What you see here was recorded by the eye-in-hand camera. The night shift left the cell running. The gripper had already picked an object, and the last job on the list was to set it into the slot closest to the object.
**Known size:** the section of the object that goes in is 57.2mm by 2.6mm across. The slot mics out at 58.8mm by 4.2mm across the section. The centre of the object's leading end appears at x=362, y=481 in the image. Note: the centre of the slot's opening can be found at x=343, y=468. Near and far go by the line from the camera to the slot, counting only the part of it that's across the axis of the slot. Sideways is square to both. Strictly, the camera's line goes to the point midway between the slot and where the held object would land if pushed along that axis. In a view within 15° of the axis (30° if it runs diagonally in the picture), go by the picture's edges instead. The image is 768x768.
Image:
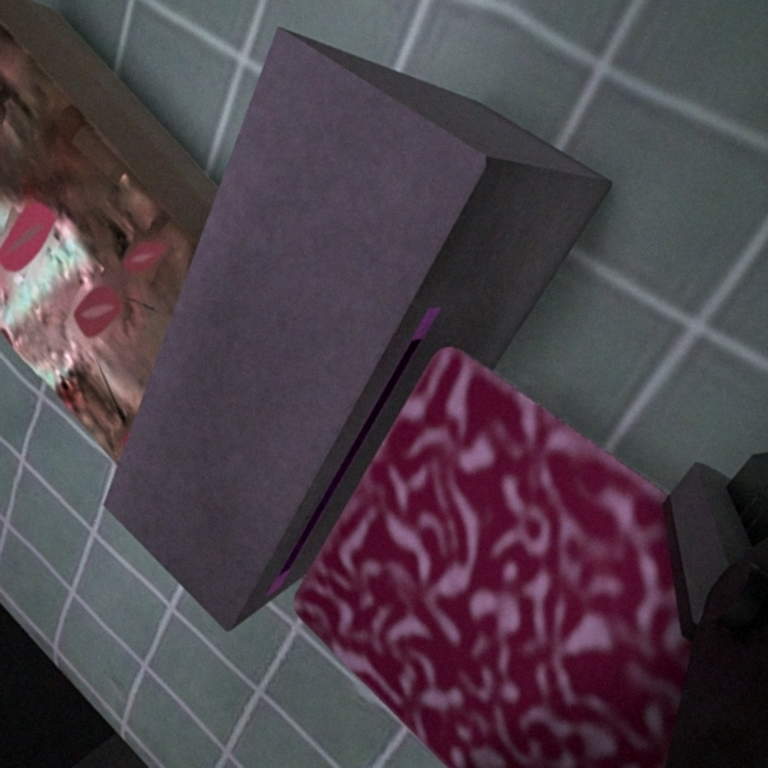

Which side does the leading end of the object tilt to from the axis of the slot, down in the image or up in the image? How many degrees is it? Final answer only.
0°

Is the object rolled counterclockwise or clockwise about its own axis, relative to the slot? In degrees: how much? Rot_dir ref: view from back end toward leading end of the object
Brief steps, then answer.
Across its leading end, its midline runs from x=292, y=601 to x=444, y=341
Matched to the slot, that would run from x=305, y=594 to x=433, y=342
So it's rolled about 8° clockwise
Answer: Clockwise, 8°

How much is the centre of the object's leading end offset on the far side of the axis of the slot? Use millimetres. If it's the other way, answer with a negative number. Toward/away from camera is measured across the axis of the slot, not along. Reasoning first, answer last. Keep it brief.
Leading end at x=362, y=481, slot at x=343, y=468
Gap along the axis ≈ 6.5 mm
Pushed straight in, it lands at x=334, y=457
Its miss has a component of 13.4 px towards the camera
Scale that way ≈ 1.53 px/mm
Offset = 13.4 / 1.53 = 8.8 mm
Answer: -8.8

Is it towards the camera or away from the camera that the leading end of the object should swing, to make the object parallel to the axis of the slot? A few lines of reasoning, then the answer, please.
If it were straight, the object would be seen about 77° from end-on
It's seen about 71° from end-on
Its back end leans 77 - 71 = 6° towards the camera, so its leading end points away from the camera
Answer: Towards
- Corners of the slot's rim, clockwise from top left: x=411, y=340, x=423, y=336, x=290, y=568, x=277, y=577
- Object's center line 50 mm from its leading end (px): x=618, y=701
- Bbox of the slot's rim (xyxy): [277, 336, 423, 577]
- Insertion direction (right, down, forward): [-0.75, -0.59, 0.29]
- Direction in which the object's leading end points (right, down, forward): [-0.73, -0.56, 0.39]
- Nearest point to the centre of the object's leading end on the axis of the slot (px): x=369, y=490
